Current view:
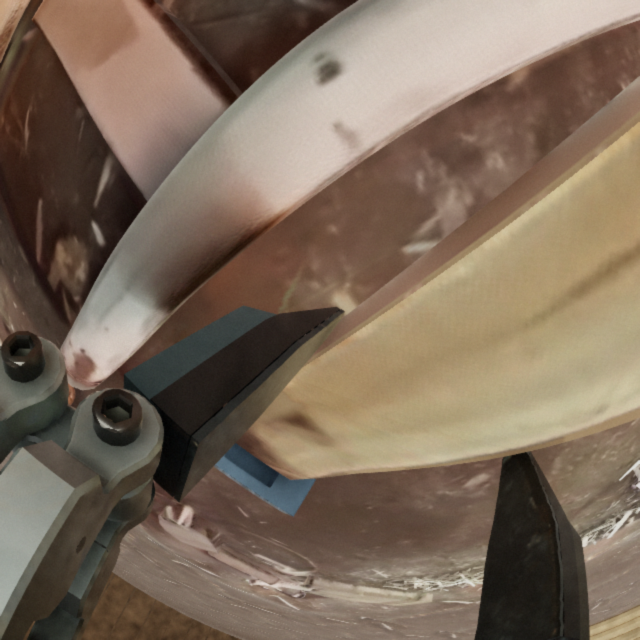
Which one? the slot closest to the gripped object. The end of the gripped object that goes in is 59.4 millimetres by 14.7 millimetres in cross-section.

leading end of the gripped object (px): (259, 447)
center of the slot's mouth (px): (239, 452)
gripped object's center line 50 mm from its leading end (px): (288, 441)
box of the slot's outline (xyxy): [194, 414, 282, 488]
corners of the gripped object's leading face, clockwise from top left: (228, 412), (300, 463), (290, 480), (216, 429)
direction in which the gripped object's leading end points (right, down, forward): [-0.46, 0.42, 0.78]
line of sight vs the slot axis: 11°
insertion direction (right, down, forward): [-0.41, 0.42, 0.81]

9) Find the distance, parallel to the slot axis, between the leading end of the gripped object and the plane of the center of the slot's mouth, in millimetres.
Hard to tell from nearly end-on: roughly 0 to 16 mm. A look from the side would help.
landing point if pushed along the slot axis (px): (257, 448)
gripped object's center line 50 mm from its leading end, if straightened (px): (282, 442)

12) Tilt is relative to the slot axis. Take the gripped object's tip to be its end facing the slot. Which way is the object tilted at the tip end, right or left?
Left

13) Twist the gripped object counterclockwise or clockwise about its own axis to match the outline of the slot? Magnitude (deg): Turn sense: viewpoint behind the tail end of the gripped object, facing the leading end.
clockwise, 1°

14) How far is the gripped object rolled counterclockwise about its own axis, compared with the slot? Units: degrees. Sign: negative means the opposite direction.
1

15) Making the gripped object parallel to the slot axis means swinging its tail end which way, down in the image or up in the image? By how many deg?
down, 1°

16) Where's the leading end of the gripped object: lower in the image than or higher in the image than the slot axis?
higher

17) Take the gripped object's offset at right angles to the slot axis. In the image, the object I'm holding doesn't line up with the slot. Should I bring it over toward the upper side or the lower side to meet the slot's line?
lower
